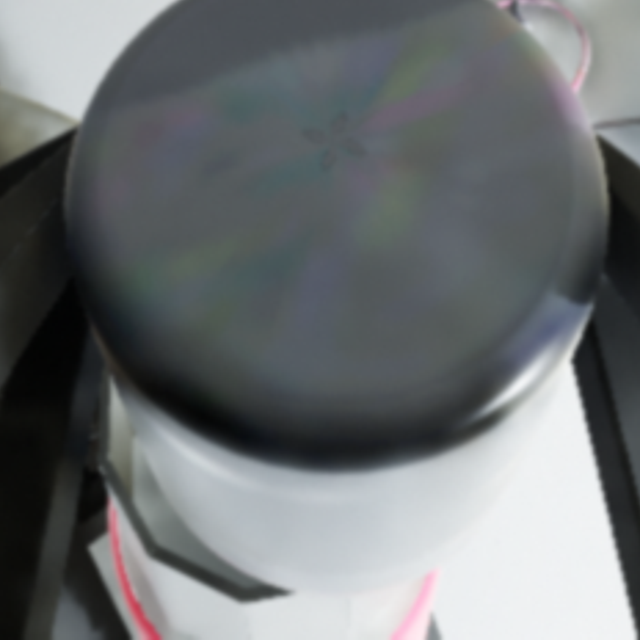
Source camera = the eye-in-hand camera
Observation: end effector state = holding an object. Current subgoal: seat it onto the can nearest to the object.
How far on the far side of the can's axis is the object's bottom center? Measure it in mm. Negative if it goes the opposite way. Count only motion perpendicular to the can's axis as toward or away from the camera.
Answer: 2.4
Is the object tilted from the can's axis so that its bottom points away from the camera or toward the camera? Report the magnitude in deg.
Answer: away, 6°
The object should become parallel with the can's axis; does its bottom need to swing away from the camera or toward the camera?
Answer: toward
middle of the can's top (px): (273, 379)
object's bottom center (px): (333, 338)
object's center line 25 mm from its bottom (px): (333, 256)
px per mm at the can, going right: 7.4
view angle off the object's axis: 19°
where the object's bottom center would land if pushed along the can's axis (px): (333, 357)
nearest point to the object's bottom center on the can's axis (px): (271, 360)
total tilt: 6°
